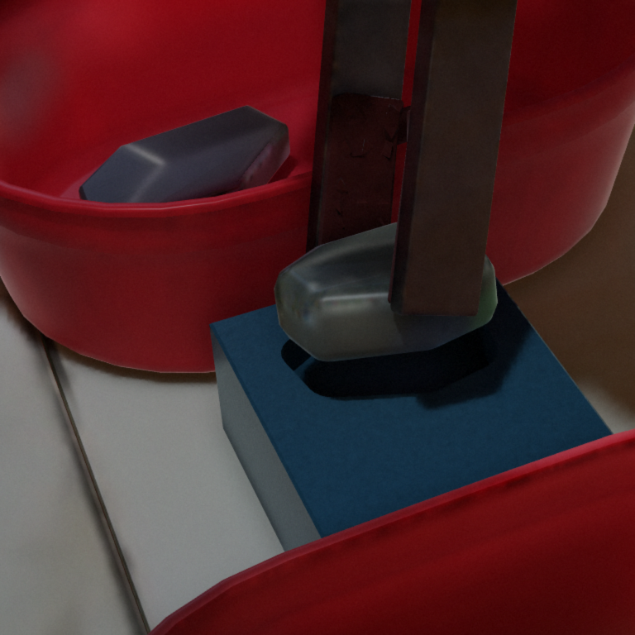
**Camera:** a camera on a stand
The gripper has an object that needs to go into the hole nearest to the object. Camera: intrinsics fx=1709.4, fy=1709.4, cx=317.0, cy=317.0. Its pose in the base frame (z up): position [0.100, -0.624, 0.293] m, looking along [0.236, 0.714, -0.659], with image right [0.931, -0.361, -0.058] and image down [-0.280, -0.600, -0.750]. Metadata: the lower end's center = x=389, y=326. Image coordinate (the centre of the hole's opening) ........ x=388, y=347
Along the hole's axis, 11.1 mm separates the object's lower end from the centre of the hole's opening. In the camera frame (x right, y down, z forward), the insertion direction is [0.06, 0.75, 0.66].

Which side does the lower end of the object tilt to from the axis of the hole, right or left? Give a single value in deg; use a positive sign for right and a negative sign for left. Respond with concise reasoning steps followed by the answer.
Lower end at x=389, y=326
10 mm back along its center line: x=384, y=287
If it were straight, that would be at x=388, y=291
The difference has a component of 4.0 px left
At about 4.68 px/mm, that's 4.0 / 4.68 = 0.9 mm
Its top leans asin(0.9 / 10) = 5° that way, so its lower end points right
Final answer: 5
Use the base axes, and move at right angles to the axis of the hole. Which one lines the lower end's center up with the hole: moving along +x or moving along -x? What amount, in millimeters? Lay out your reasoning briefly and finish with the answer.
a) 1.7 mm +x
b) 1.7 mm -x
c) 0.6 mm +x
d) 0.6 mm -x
Move right ≈ -0.4 mm, along [0.93, -0.37, 0.00]
Move farther from the camera ≈ 5.5 mm, along [0.37, 0.93, 0.00]
x: -0.4 × 0.93 + 5.5 × 0.37 = 1.7 mm
Final answer: a
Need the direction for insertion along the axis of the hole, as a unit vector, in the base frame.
[0.00, 0.00, -1.00]
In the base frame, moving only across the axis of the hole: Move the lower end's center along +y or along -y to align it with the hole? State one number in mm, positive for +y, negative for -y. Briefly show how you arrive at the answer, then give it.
Move right ≈ -0.4 mm, along [0.93, -0.37, 0.00]
Move farther from the camera ≈ 5.5 mm, along [0.37, 0.93, 0.00]
y: -0.4 × -0.37 + 5.5 × 0.93 = 5.3 mm
Final answer: 5.3
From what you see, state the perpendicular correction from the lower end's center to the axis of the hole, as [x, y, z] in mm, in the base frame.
[1.7, 5.3, 0.0]
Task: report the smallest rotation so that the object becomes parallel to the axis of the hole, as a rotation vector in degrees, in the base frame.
[11, 1, 0]
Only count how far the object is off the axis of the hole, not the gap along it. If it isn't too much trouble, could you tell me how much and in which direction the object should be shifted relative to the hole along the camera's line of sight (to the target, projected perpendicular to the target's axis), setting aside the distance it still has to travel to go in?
5.5 mm away from the camera
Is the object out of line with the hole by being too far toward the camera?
Yes
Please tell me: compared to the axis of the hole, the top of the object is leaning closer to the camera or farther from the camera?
Farther
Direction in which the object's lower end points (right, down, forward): [0.14, 0.85, 0.51]
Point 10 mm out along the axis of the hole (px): x=387, y=313
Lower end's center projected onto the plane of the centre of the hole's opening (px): x=391, y=363
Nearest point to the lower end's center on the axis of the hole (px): x=387, y=310
